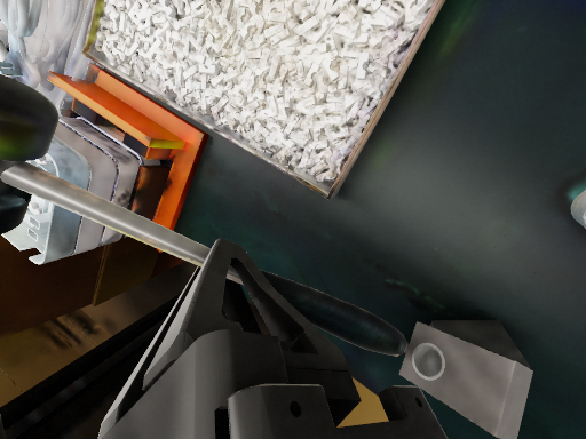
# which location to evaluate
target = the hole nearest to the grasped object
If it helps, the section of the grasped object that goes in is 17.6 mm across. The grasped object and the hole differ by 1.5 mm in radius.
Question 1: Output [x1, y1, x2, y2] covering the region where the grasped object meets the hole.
[350, 310, 470, 430]
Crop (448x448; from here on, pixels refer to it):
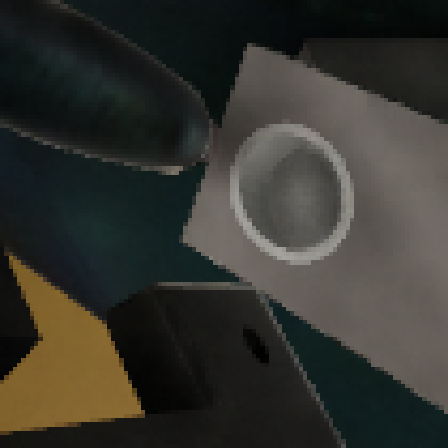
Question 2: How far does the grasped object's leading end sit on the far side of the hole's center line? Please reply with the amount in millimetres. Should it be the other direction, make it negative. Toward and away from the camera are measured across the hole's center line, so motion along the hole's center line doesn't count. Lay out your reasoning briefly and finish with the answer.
Leading end at [200, 138], hole at [288, 190]
Gap along the axis ≈ 10.6 mm
Pushed straight in, it lands at [230, 151]
Its miss has a component of 66.7 px to the far side
Scale that way ≈ 4.95 px/mm
Offset = 66.7 / 4.95 = 13.5 mm
Final answer: +13.5
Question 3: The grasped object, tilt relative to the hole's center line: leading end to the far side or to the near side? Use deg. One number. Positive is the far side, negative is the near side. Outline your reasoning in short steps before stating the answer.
If it were straight, the grasped object would be seen about 34° from end-on
It's seen about 35° from end-on
Its tail end leans 35 - 34 = 1° to the far side, so its leading end points to the near side
Final answer: -1
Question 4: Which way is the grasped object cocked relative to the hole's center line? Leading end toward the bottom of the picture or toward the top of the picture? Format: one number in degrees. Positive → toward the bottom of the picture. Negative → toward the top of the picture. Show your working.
Leading end at [200, 138]
50 mm back along its center line: [37, 65]
If it were straight, that would be at [38, 68]
The difference has a component of 2.2 px toward the top of the picture
At about 5.73 px/mm, that's 2.2 / 5.73 = 0.4 mm
Its tail end leans asin(0.4 / 50) = 0° that way
Final answer: 0
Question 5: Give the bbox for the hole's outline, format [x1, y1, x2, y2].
[238, 133, 342, 251]
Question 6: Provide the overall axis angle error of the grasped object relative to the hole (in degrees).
1
